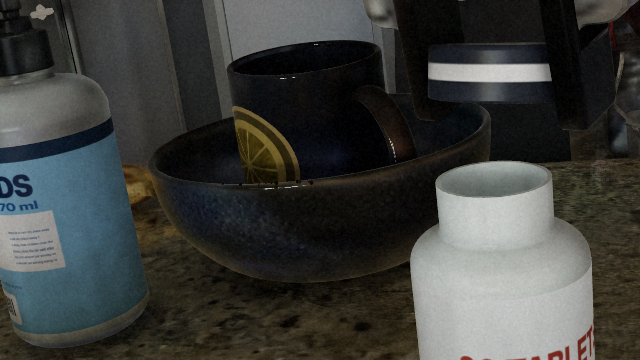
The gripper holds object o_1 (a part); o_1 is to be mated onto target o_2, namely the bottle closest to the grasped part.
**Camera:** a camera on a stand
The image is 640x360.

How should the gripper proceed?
Tilt the part's top 5° left and 8° towards the camera, pivoting on its lower end. Shift the part 3.8 mm left and 2.8 mm towards the camera. Then slide it straight on.
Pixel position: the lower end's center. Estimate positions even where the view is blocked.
(501, 97)
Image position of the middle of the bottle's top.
(492, 178)
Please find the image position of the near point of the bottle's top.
(493, 197)
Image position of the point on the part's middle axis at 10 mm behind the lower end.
(502, 60)
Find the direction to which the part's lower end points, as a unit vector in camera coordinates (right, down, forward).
[0.01, 0.98, 0.18]
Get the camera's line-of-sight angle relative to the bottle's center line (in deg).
71
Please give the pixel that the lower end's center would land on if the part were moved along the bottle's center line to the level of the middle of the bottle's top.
(506, 174)
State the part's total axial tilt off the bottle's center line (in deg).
10
